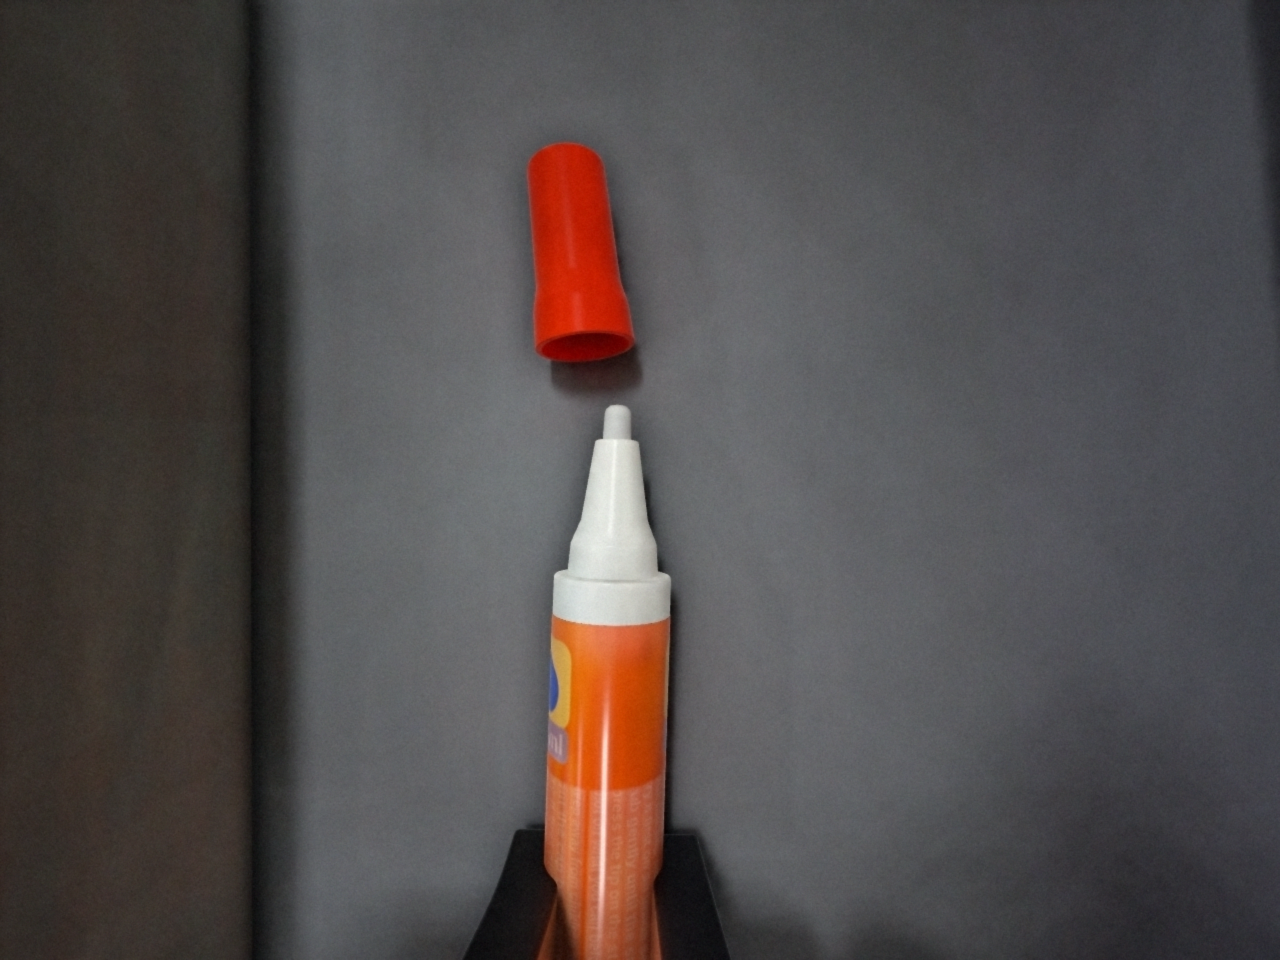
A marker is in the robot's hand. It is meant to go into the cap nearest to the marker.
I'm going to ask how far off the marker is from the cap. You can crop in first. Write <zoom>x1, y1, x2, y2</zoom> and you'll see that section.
<zoom>460, 320, 860, 720</zoom>
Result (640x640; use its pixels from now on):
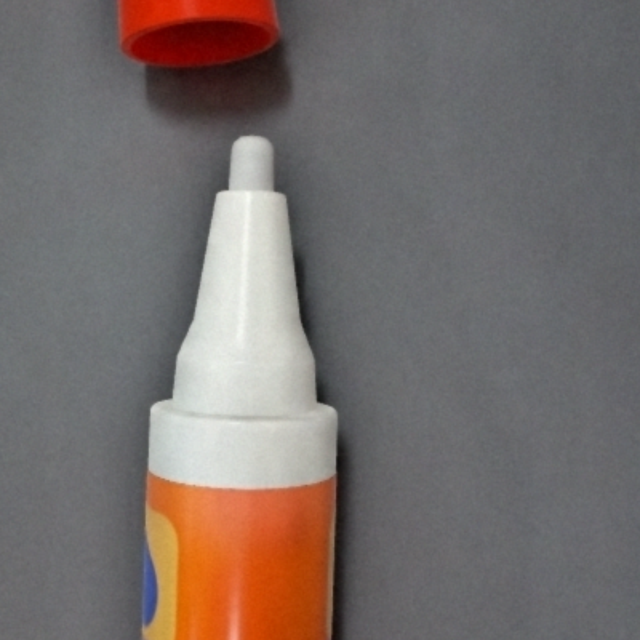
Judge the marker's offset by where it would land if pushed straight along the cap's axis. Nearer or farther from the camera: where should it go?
farther
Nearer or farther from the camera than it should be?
nearer
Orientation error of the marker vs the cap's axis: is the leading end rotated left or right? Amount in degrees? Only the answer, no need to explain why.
Right, 8°
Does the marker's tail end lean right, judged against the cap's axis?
No
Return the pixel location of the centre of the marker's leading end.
(253, 137)
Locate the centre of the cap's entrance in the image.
(201, 44)
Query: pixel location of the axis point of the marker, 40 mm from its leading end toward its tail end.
(238, 603)
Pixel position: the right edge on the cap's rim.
(270, 37)
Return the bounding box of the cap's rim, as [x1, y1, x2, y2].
[130, 20, 270, 64]
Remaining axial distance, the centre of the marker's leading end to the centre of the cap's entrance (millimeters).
9.5 mm
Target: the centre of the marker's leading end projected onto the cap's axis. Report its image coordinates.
(212, 146)
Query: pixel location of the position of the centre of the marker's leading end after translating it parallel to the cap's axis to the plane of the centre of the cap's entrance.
(241, 31)
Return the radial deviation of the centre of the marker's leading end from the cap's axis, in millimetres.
4.6 mm
